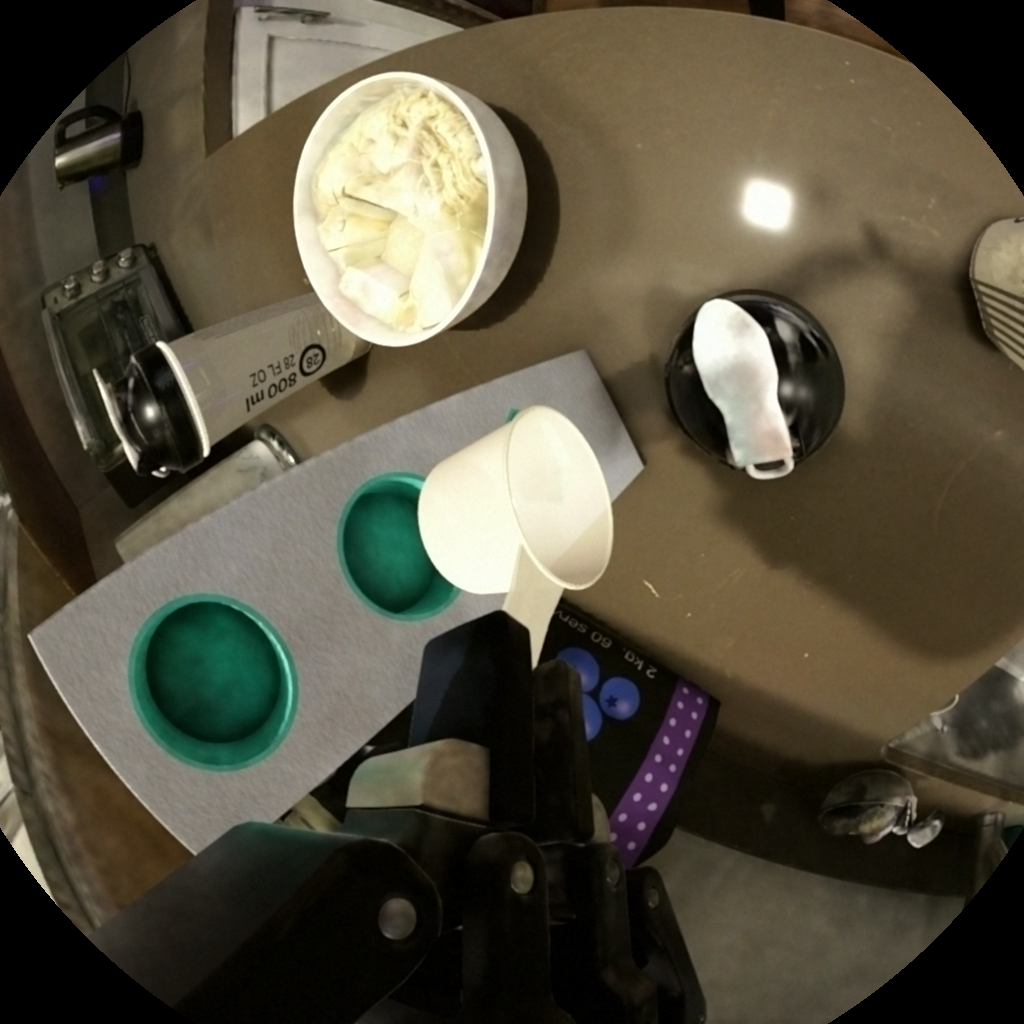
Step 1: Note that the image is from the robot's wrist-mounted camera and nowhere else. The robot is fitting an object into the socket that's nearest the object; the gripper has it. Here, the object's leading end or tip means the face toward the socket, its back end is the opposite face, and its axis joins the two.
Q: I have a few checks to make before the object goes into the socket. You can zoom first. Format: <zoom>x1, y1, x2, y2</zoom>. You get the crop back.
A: <zoom>280, 360, 660, 740</zoom>
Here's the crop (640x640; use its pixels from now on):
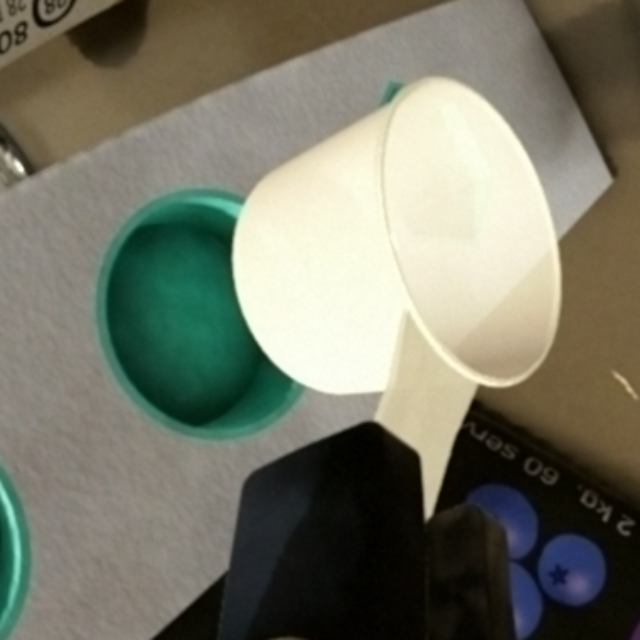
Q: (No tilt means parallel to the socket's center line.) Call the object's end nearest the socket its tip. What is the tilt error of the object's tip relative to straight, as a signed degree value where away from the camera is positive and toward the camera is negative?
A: -9°
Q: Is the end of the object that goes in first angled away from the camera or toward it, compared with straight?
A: toward
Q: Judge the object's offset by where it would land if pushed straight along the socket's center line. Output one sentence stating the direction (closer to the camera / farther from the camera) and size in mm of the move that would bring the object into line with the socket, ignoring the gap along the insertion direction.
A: Move it 13 mm closer to the camera.
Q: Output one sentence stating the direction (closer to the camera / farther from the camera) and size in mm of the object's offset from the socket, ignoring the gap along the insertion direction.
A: The object is 13 mm farther from the camera.
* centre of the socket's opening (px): (217,311)
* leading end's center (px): (323,277)
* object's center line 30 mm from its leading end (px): (451,237)
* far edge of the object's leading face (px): (391,255)
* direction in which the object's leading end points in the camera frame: [-0.75, 0.23, 0.62]
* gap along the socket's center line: 19 mm
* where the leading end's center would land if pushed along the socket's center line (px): (271,293)
